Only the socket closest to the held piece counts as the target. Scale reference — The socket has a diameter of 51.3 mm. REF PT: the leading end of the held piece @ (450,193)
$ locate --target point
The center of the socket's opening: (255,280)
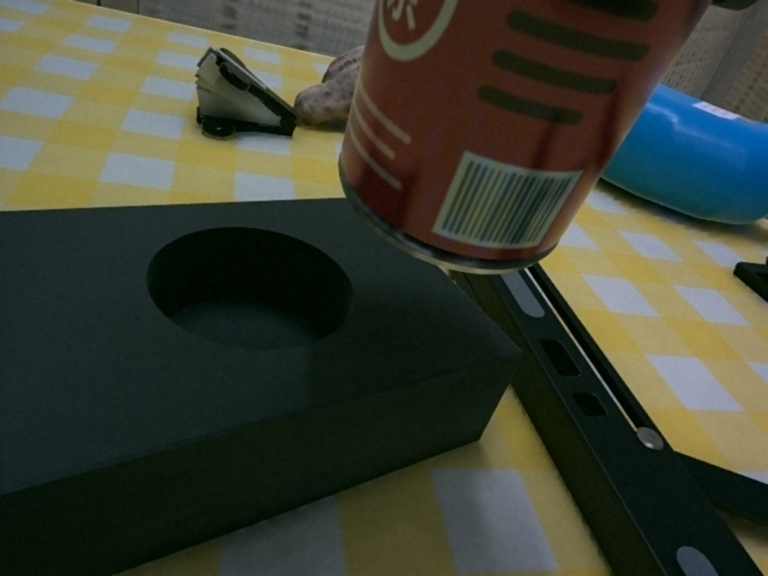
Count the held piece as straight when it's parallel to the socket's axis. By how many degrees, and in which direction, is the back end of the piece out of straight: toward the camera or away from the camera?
10.8°, toward the camera
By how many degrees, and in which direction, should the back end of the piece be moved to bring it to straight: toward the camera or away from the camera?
10.8°, away from the camera
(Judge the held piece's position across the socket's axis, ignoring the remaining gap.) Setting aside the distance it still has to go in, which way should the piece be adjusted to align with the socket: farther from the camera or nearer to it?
Farther
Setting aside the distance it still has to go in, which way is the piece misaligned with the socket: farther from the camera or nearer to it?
Nearer
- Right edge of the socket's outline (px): (353,304)
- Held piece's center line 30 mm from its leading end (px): (504,62)
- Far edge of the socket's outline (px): (277,232)
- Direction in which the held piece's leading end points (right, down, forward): [-0.25, 0.67, 0.70]
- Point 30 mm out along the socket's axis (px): (271,173)
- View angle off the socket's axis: 54.2°
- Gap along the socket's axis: 37.8 mm
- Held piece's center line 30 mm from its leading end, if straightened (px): (499,52)
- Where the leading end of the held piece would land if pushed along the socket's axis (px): (404,324)
